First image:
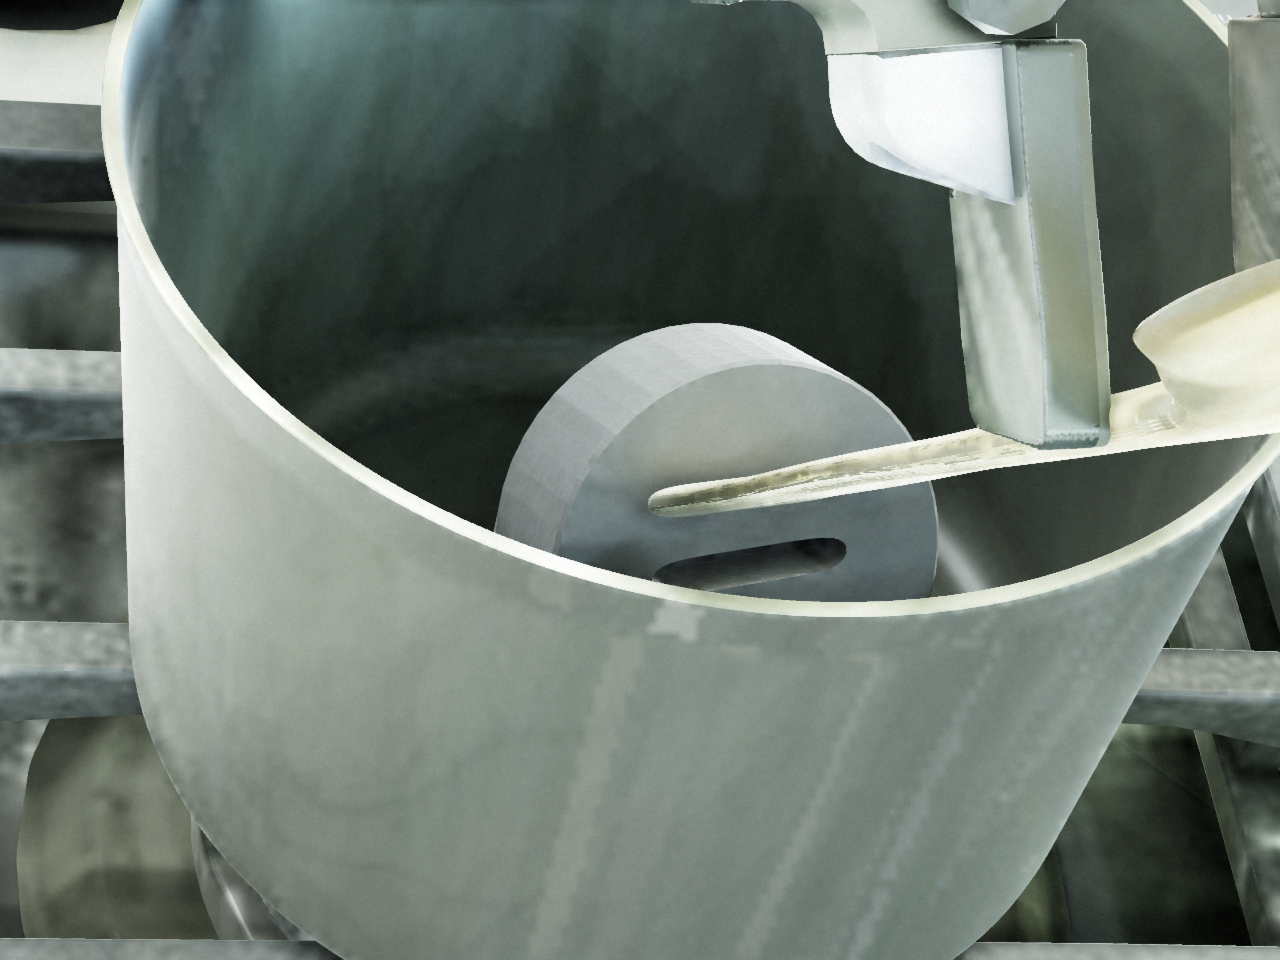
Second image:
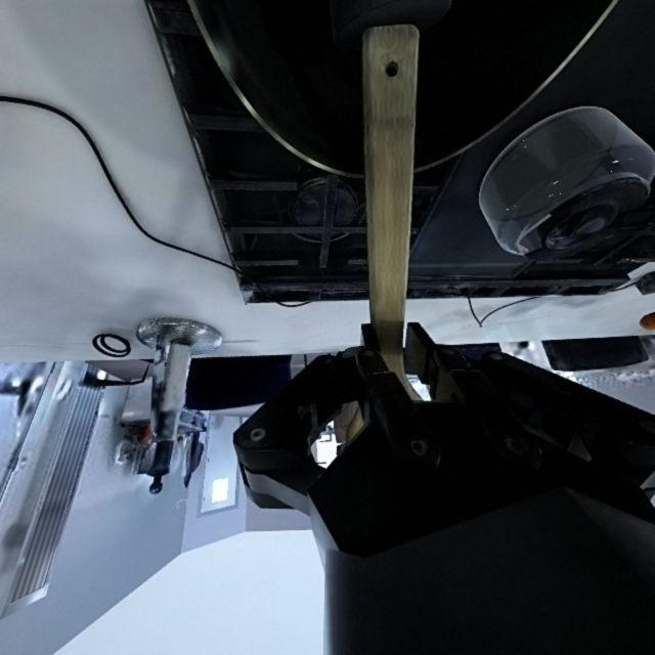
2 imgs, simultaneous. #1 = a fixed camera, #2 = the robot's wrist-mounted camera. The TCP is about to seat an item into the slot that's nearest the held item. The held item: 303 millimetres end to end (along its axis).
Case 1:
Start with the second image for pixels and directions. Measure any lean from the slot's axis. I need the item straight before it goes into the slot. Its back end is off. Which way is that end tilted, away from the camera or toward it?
Toward the camera.
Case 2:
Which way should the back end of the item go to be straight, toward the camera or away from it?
Away from the camera, by 21°.
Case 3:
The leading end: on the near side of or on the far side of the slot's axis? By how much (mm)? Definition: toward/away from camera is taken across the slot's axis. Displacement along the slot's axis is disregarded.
Near side, 12.1 mm
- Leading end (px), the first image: [742, 493]
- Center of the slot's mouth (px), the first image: [749, 566]
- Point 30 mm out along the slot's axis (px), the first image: [839, 630]
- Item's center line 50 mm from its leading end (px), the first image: [848, 465]
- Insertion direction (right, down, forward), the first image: [-0.37, -0.26, 0.89]
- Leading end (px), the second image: [389, 29]
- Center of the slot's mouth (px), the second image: [389, 28]
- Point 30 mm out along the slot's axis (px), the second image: [391, 101]
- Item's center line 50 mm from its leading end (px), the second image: [390, 142]
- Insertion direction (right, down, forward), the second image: [-0.17, -0.83, -0.53]
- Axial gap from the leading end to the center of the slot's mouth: 3.4 mm
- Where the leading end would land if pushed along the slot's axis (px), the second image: [389, 19]
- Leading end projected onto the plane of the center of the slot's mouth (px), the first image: [733, 487]
